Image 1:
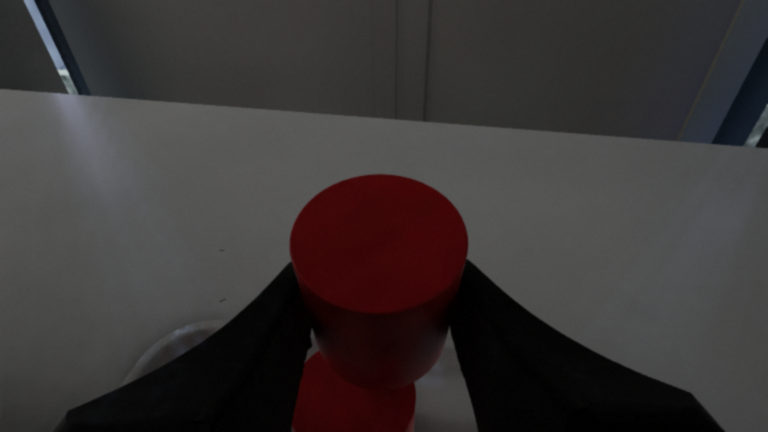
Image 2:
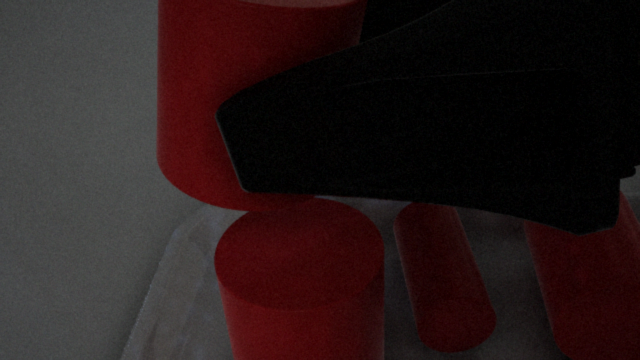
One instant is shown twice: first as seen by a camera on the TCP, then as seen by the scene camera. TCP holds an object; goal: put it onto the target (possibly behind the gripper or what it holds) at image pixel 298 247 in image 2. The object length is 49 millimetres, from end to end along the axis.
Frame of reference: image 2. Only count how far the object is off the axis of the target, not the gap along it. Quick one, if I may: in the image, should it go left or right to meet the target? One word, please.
right

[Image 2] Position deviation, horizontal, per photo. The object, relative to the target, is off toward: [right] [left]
Left

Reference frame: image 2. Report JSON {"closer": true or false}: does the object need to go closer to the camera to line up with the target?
{"closer": true}

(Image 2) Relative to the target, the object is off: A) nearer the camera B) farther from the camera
B

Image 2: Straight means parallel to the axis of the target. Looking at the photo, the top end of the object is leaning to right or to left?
right

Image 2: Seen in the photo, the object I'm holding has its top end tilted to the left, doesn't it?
No
